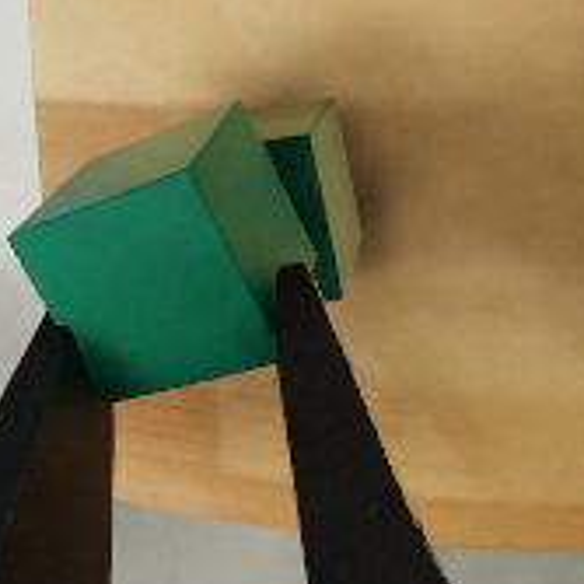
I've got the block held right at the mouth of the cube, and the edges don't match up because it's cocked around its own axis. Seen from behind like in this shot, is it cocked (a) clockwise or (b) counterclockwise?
b
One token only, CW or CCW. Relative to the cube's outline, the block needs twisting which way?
CW
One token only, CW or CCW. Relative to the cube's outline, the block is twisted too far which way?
CCW
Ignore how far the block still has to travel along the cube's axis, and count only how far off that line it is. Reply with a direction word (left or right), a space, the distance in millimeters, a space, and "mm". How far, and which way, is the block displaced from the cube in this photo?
left 5.9 mm
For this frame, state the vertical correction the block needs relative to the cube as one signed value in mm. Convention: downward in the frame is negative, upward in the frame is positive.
-4.9 mm
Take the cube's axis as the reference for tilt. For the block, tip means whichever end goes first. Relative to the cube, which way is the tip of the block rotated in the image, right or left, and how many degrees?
Left, 1.9 degrees
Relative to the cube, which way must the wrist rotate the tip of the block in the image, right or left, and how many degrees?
Right, 1.9 degrees
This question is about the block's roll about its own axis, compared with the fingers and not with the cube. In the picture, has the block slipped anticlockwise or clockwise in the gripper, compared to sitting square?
anticlockwise
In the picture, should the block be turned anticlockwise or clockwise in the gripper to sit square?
clockwise
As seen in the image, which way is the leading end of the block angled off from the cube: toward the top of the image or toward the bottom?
top
